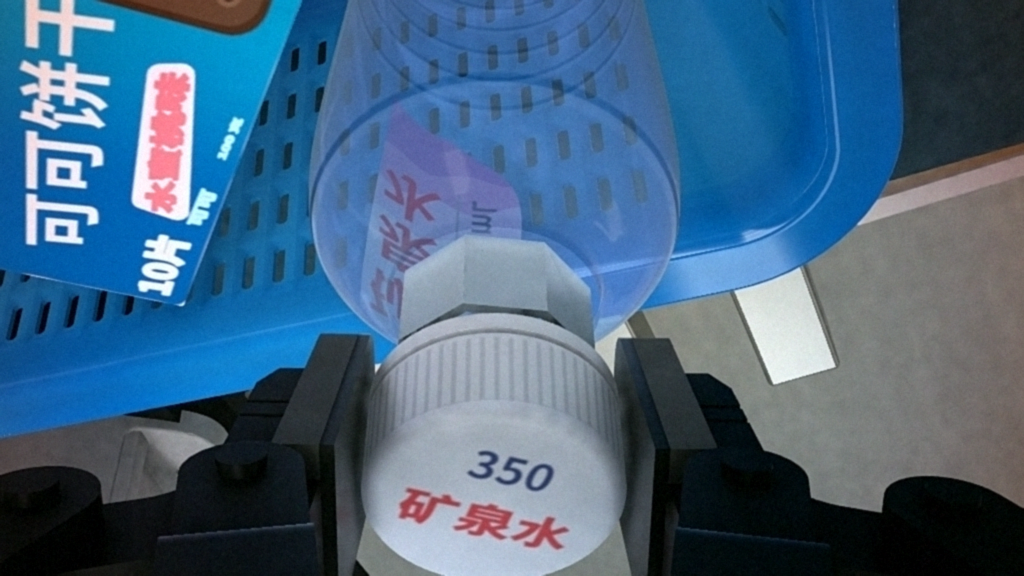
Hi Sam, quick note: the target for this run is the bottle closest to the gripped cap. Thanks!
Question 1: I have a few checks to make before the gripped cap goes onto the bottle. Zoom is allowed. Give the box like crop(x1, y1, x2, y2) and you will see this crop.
crop(300, 226, 650, 576)
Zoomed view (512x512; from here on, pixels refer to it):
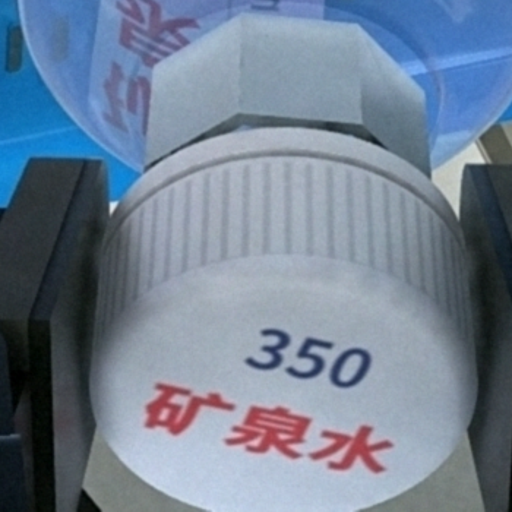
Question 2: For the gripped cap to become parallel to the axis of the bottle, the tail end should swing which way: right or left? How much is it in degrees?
0°
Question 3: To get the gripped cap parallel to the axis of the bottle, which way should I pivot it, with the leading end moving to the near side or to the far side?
near side
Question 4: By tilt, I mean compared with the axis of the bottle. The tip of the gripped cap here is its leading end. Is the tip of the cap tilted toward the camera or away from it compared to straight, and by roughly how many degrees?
Away from the camera, 3°
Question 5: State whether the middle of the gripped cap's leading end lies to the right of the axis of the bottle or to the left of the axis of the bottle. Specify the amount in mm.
right, 0.1 mm
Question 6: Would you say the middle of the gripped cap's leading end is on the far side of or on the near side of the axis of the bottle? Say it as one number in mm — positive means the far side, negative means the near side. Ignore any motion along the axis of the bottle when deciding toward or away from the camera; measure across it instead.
3.3
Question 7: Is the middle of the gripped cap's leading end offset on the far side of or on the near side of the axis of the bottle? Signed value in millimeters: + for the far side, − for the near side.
3.3
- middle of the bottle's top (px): (283, 220)
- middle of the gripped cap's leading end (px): (283, 263)
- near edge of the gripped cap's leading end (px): (284, 124)
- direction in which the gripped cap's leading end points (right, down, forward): [-0.01, -0.63, 0.77]
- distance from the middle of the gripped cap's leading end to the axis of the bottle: 3.3 mm
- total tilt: 3°
